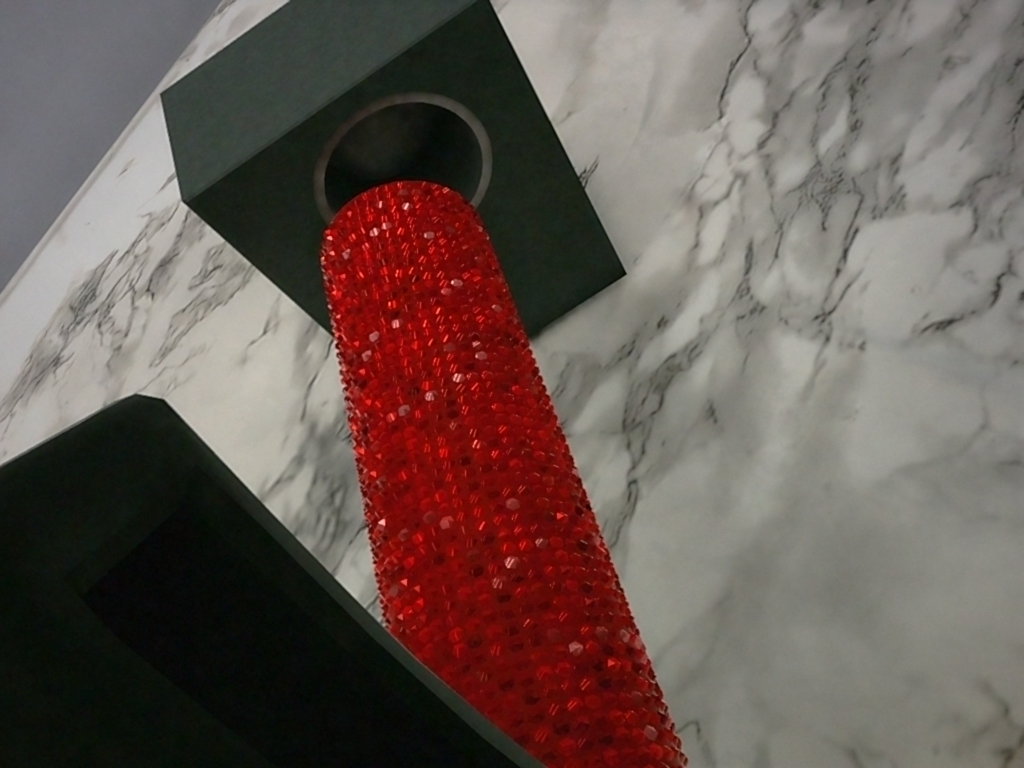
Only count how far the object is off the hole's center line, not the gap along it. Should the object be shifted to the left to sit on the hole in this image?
No

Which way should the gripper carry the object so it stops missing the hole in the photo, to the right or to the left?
It should carry it to the right.

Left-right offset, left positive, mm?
7.9 mm

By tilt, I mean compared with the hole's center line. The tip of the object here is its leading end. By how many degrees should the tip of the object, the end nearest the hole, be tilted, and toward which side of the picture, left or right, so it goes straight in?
6° to the left

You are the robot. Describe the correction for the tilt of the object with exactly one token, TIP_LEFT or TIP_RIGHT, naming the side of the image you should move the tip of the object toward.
TIP_LEFT

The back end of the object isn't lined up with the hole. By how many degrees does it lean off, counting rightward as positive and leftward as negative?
-6°
